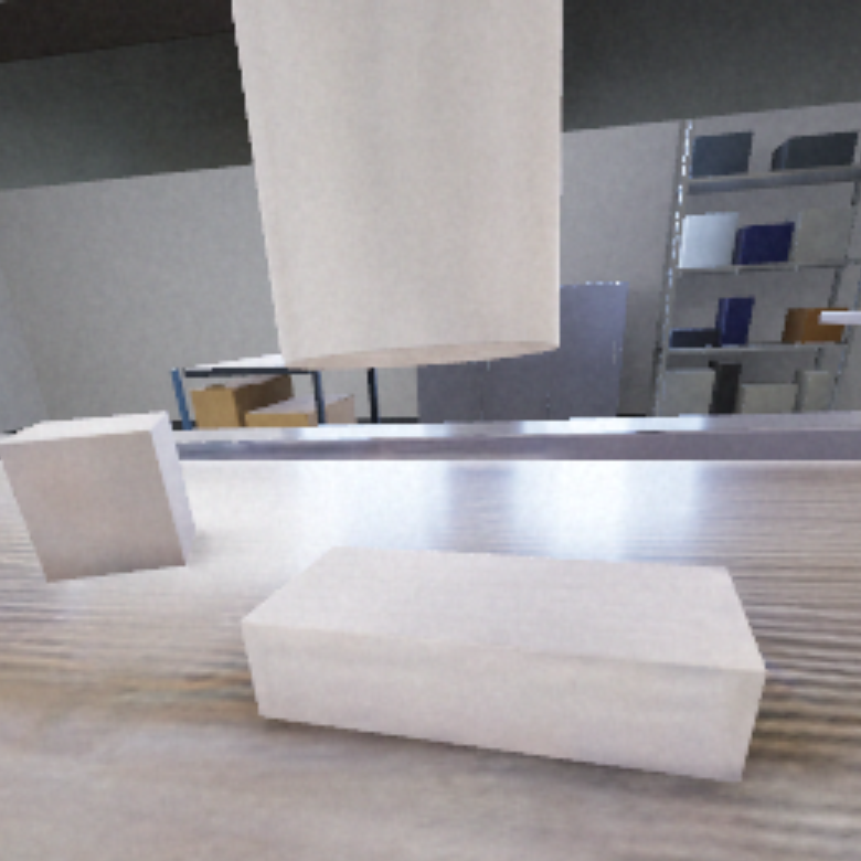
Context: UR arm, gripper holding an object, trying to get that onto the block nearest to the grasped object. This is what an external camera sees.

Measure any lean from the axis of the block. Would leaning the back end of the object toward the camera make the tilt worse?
No
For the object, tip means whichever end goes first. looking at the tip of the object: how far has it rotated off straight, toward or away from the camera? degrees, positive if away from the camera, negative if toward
-6°
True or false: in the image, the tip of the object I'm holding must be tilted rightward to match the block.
False
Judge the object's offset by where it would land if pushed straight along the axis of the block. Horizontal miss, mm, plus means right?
-8.5 mm
